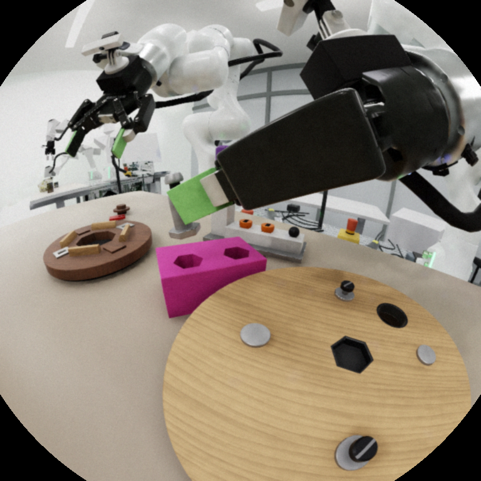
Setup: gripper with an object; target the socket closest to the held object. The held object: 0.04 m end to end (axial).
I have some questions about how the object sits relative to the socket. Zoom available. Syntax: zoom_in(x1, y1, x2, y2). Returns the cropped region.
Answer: zoom_in(100, 170, 250, 320)
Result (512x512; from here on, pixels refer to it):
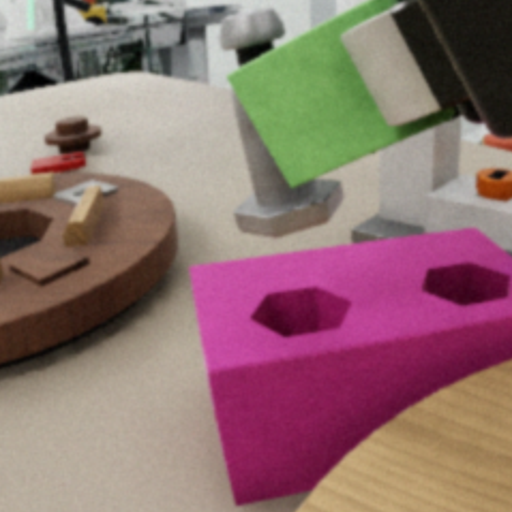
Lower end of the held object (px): (292, 218)
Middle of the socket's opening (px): (301, 310)
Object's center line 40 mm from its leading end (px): (247, 13)
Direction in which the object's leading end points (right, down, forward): [0.14, 0.91, 0.39]
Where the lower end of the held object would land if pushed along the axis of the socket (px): (299, 323)
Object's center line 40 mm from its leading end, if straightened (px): (287, 8)
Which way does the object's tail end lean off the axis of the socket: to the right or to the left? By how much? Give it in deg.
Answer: Left, 11°
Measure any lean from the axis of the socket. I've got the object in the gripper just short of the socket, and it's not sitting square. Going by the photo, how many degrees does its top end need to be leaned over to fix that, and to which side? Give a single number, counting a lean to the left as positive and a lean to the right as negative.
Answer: -11°
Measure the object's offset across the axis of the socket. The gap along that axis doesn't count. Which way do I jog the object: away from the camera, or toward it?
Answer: away
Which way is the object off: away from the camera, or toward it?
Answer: toward
